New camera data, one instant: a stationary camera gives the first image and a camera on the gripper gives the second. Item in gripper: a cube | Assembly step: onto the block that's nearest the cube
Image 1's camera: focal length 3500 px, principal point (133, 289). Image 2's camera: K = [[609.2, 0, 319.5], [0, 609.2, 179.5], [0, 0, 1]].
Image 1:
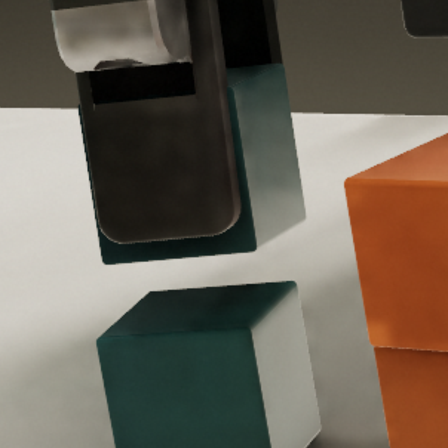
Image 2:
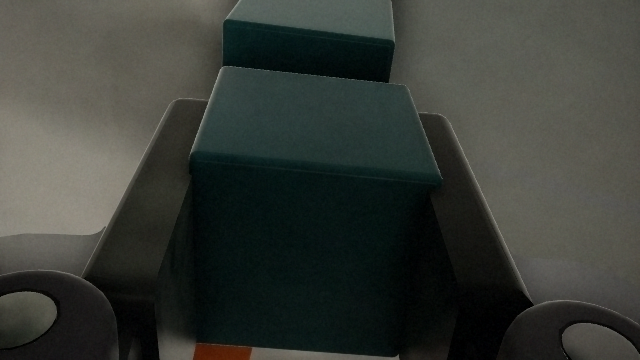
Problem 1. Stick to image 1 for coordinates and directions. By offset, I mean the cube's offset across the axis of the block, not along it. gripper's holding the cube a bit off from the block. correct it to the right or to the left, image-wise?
to the left

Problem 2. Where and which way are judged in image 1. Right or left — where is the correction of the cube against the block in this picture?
Left

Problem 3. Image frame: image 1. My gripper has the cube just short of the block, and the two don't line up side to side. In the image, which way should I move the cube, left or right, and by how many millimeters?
Left, 3 mm

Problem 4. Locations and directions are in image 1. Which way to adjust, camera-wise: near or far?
Near.

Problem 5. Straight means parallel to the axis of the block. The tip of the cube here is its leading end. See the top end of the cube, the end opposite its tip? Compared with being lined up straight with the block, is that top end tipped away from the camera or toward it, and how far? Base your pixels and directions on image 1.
Away from the camera, 5 degrees.

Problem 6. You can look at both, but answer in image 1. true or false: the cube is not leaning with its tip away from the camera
true
